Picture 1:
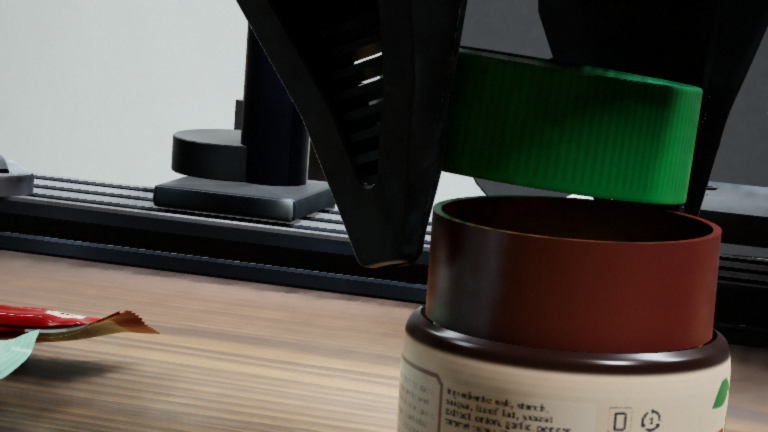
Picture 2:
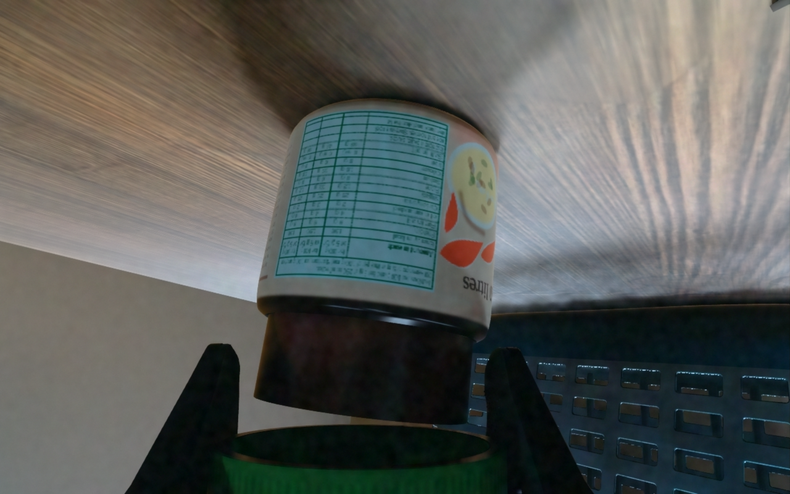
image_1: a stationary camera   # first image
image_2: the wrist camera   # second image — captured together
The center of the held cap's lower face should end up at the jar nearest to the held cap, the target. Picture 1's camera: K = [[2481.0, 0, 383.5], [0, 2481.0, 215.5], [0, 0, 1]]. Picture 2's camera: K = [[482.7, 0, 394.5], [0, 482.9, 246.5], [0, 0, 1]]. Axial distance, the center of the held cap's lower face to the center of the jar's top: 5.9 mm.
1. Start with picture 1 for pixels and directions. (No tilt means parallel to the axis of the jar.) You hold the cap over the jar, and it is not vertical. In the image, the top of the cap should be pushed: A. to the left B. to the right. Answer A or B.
A
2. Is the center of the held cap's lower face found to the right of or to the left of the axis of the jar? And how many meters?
left, 0.0112 m
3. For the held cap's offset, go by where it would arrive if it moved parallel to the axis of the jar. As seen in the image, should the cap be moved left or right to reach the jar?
Right
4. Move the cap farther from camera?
No
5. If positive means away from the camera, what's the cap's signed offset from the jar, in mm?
+15.2 mm
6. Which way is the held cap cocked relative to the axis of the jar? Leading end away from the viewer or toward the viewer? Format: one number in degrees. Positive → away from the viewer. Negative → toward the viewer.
-3.6
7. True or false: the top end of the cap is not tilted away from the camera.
False
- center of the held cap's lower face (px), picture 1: (525, 175)
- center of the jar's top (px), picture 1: (576, 218)
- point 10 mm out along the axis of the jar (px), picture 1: (580, 169)
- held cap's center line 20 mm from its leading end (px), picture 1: (541, 81)
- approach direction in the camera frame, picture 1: [-0.07, 0.99, 0.15]
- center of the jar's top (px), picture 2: (361, 407)
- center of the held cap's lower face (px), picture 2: (361, 440)
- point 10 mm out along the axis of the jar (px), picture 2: (355, 445)
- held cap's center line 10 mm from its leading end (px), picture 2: (360, 485)
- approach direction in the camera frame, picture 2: [0.12, -0.96, 0.25]
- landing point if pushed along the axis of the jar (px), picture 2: (364, 414)
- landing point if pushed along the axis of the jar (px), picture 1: (523, 203)
